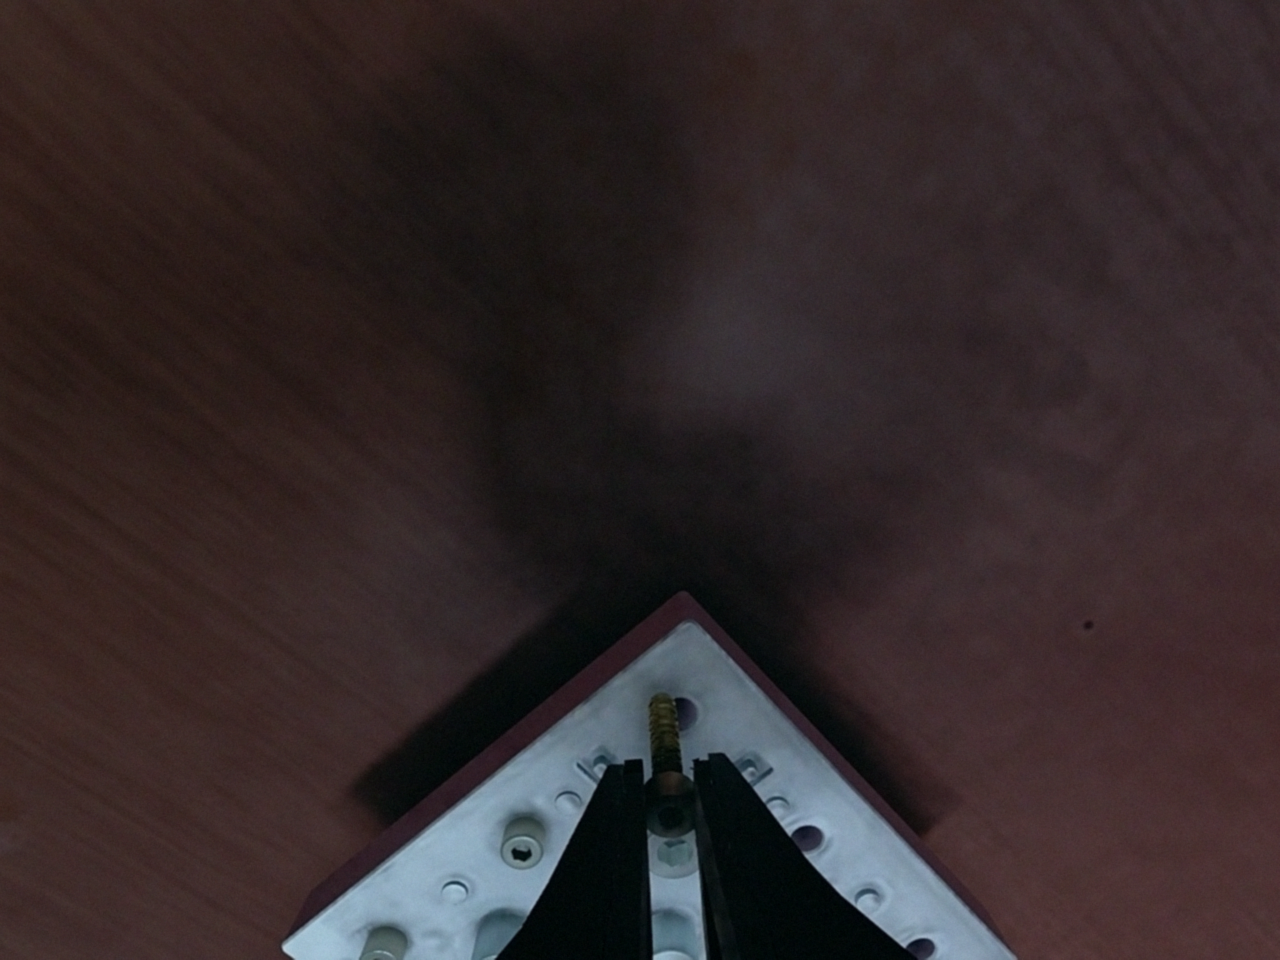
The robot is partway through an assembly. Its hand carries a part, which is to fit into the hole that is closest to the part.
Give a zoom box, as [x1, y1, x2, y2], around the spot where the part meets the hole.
[500, 600, 770, 870]
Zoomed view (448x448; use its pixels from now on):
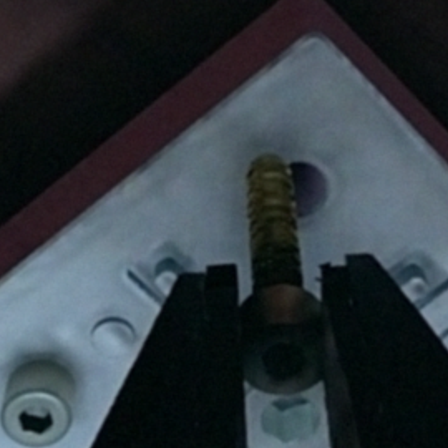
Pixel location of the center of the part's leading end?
[267, 166]
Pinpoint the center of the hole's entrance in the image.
[297, 189]
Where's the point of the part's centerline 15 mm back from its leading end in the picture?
[276, 273]
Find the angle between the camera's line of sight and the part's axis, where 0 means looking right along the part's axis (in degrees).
39
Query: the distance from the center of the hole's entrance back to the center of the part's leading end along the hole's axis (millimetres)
1.9
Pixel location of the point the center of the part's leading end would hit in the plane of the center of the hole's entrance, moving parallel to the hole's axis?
[266, 155]
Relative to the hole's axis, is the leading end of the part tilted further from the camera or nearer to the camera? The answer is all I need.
nearer
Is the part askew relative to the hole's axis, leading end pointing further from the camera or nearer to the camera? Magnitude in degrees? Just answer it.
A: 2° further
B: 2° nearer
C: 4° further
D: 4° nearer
D
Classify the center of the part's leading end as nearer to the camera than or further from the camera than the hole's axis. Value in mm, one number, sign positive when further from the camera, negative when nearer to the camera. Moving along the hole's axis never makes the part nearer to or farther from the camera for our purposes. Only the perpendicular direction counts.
-4.8
